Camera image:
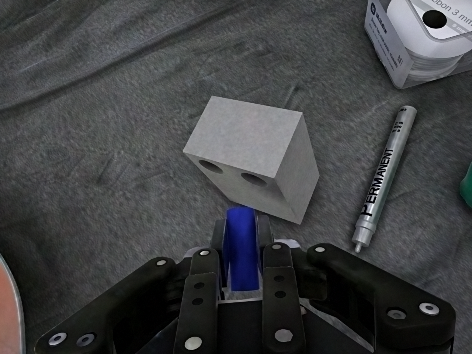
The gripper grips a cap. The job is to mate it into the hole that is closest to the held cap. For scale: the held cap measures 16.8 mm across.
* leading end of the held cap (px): [240, 209]
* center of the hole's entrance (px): [254, 180]
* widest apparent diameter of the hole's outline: 30 px
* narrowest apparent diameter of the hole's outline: 8 px
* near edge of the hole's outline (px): [255, 176]
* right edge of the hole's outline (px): [267, 186]
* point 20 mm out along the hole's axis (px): [240, 209]
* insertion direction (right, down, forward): [0.41, -0.87, 0.26]
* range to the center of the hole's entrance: 20.2 cm
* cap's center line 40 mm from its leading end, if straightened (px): [211, 273]
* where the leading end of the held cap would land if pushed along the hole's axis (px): [253, 179]

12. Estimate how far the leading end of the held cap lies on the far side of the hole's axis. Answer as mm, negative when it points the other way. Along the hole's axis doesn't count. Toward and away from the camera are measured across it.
-0.2

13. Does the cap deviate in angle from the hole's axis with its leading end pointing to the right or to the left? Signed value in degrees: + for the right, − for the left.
-27
